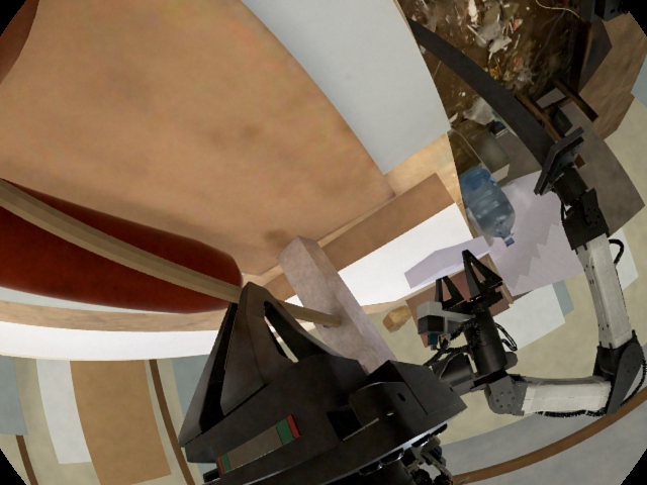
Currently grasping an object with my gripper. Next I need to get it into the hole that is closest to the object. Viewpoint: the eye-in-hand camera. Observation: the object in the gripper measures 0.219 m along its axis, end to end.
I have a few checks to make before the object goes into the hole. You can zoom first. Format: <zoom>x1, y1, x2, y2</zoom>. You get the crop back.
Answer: <zoom>290, 280, 400, 390</zoom>
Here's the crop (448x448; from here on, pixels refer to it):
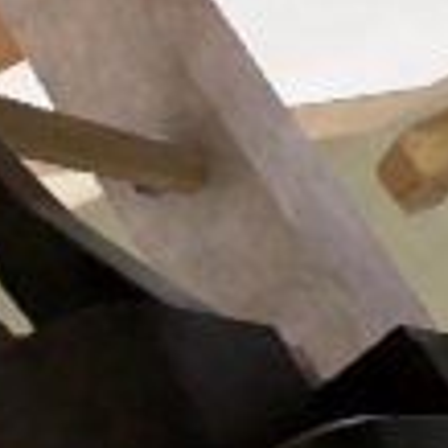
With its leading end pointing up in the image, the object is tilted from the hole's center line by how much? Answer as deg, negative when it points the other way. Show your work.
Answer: Leading end at [191, 172]
30 mm back along its center line: [94, 148]
If it were straight, that would be at [100, 187]
The difference has a component of 38.8 px up in the image
At about 5.94 px/mm, that's 38.8 / 5.94 = 6.5 mm
Its tail end leans asin(6.5 / 30) = 13° that way, so its leading end points down in the image
So: -13
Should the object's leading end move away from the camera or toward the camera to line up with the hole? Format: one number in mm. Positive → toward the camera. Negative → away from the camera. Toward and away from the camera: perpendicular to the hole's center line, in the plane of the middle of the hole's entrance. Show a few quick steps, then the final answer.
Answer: Leading end at [191, 172], hole at [151, 166]
Gap along the axis ≈ 1.9 mm
Pushed straight in, it lands at [196, 171]
Its miss has a component of 42.9 px toward the camera
Scale that way ≈ 4.43 px/mm
Offset = 42.9 / 4.43 = 9.7 mm
So: -9.7
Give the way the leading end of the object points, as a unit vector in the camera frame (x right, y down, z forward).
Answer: [0.58, 0.37, 0.73]
